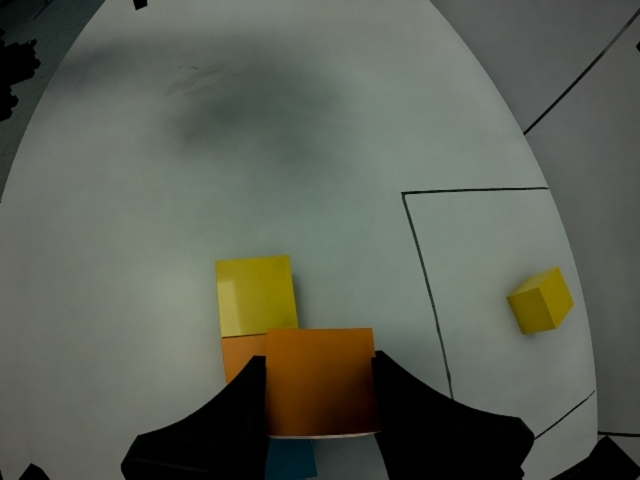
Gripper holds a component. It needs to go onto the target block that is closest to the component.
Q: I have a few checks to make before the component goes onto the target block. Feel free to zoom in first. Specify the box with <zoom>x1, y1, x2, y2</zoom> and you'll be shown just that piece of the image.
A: <zoom>80, 150, 410, 480</zoom>
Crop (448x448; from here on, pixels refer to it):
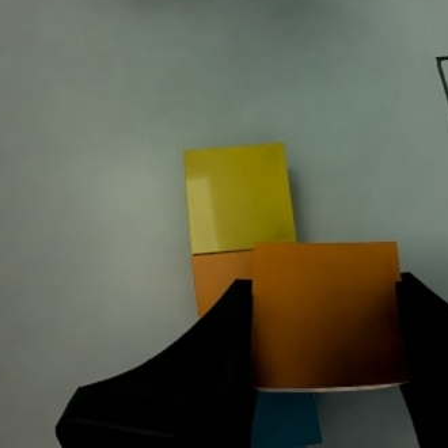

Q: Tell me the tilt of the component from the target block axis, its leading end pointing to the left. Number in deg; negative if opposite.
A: -6

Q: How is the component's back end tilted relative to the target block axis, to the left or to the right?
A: left

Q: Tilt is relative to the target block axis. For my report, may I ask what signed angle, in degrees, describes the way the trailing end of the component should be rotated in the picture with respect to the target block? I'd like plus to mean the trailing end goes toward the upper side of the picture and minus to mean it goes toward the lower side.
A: -19°

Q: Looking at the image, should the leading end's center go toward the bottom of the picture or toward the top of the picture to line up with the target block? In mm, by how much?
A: 10.5 mm up

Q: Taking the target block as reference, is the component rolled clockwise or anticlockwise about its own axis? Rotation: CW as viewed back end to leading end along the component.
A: clockwise

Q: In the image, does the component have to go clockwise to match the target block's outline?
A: No.

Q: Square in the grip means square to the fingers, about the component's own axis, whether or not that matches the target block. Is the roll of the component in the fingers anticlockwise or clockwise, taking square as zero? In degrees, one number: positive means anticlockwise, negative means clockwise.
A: 0

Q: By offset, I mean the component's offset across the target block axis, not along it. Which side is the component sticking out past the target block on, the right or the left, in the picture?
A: right

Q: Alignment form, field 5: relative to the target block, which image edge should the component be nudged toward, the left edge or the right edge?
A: Left edge

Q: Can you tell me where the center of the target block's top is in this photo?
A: (251, 304)

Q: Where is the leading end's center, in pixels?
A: (320, 336)

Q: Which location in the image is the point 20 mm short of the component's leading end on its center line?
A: (324, 326)

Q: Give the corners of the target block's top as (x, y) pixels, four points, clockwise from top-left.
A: (190, 255), (298, 243), (314, 348), (205, 362)

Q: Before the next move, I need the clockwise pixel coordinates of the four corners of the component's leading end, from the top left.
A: (263, 283), (372, 282), (381, 388), (261, 391)

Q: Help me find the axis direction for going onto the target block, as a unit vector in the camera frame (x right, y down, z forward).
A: [-0.19, 0.35, 0.92]

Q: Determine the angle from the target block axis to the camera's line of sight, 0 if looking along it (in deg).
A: 5

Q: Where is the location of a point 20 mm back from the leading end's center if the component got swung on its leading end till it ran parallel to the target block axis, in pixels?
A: (332, 346)

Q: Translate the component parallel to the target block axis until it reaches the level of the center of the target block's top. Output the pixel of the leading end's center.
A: (315, 332)
